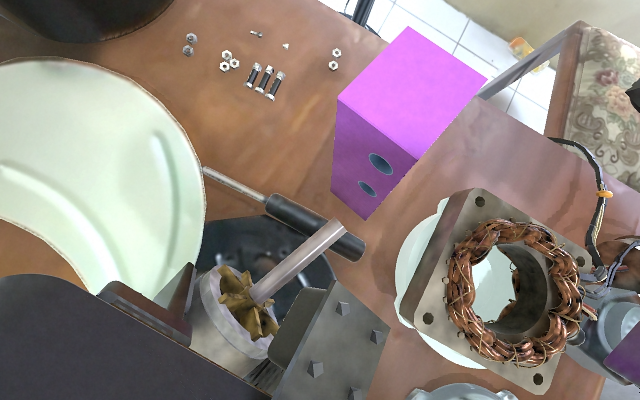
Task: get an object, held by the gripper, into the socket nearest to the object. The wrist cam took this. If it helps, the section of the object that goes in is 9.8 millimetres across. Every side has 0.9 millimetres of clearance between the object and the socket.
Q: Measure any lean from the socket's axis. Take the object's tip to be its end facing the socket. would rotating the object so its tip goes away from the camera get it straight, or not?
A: yes
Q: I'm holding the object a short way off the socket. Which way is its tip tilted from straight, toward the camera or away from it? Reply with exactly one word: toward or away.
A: toward
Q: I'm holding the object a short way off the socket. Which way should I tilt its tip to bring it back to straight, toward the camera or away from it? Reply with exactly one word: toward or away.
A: away
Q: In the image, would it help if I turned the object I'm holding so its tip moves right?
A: No
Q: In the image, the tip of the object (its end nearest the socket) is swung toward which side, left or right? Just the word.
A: right
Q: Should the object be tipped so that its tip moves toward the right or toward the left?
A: Its tip should move toward the left.
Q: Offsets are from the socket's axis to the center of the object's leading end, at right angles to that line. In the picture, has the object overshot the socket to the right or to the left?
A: It has overshot to the right.
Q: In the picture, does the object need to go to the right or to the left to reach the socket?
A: It needs to go to the left.
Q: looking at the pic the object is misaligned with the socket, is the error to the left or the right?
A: to the right
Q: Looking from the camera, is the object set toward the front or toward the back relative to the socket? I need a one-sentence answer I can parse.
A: It is set toward the front.
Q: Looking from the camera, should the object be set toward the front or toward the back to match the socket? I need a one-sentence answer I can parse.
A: It should be set toward the back.
